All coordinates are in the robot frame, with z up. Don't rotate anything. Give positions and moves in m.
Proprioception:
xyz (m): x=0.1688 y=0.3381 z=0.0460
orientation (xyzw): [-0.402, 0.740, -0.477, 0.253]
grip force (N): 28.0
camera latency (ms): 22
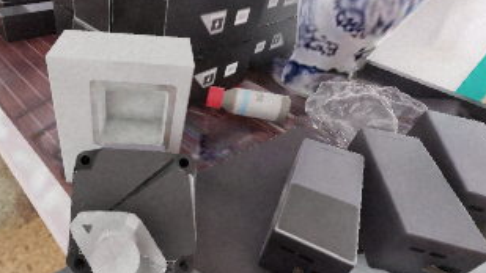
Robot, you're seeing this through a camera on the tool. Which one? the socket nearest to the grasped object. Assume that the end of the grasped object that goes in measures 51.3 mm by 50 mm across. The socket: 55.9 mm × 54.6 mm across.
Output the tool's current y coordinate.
0.3381 m
